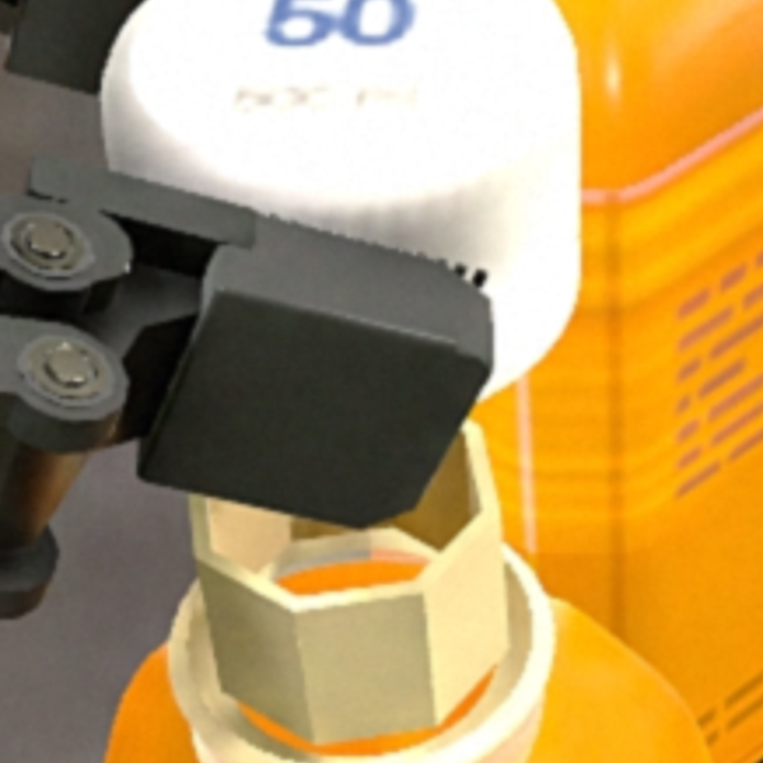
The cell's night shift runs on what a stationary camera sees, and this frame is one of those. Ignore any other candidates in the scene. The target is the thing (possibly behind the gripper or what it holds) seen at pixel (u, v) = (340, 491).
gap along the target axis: 26.2 mm
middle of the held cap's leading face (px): (353,281)
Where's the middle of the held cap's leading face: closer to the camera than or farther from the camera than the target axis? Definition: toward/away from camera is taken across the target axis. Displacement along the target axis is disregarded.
closer
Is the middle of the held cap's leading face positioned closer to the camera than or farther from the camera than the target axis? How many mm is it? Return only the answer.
4.7 mm closer
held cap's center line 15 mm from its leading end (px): (339,113)
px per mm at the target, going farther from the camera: 8.8
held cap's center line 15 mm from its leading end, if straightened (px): (334,115)
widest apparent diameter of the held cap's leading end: 447 px
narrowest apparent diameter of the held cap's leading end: 287 px
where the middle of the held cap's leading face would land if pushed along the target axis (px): (381,528)
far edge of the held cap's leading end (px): (335,147)
